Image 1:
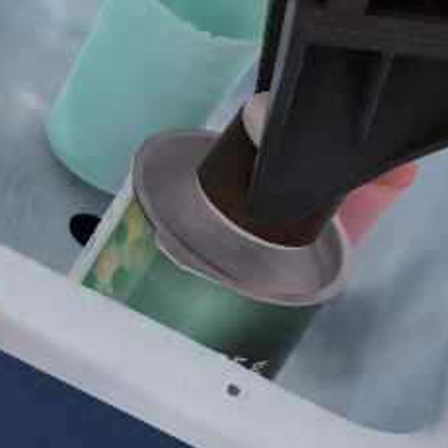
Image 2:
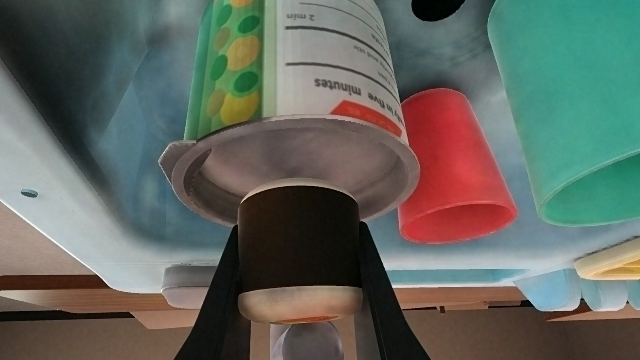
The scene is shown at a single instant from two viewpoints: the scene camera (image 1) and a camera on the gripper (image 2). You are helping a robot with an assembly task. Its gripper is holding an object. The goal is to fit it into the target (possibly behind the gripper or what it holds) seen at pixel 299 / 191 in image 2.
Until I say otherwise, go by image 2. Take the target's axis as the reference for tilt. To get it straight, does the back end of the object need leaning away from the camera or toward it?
Toward the camera

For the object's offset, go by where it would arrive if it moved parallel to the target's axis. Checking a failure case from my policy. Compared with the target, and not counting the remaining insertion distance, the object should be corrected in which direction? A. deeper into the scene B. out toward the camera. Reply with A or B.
B

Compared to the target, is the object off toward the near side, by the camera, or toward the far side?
Toward the far side, 1.7 mm.

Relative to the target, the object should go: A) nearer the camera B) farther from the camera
A
